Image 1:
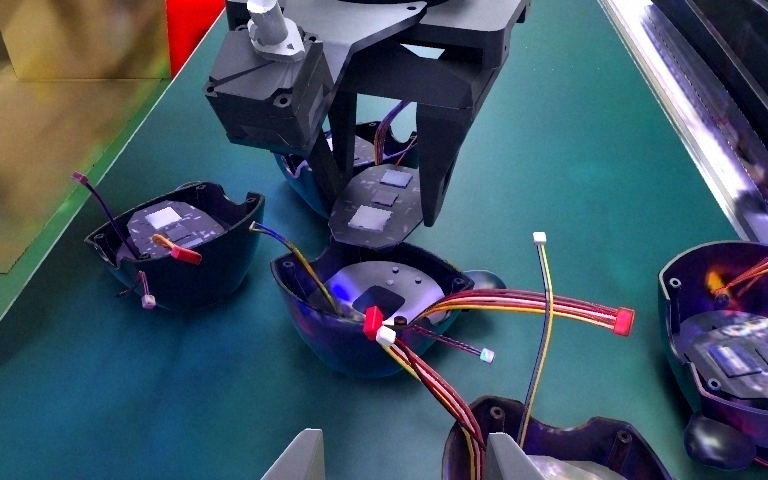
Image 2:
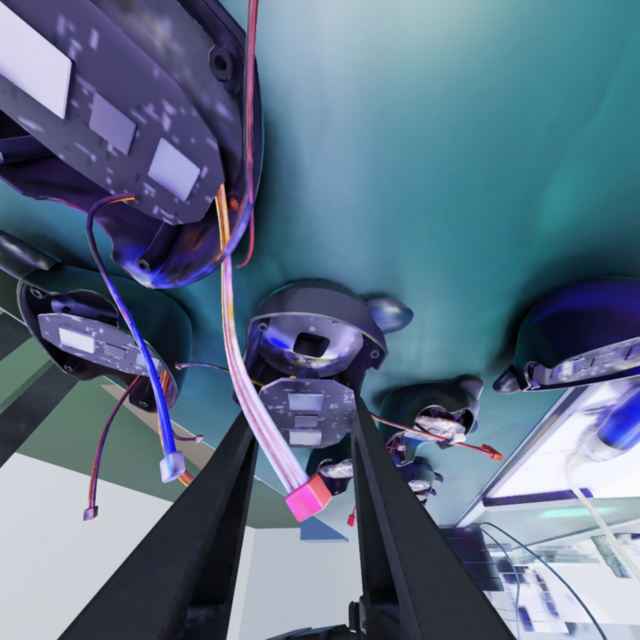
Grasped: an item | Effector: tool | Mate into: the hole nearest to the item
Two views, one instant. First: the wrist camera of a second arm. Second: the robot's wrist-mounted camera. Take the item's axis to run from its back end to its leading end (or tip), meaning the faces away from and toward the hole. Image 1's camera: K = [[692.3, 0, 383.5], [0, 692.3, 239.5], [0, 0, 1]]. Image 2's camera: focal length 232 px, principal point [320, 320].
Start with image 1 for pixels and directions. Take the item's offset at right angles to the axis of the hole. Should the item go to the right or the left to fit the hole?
It should go to the left.
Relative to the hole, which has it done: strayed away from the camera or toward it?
away
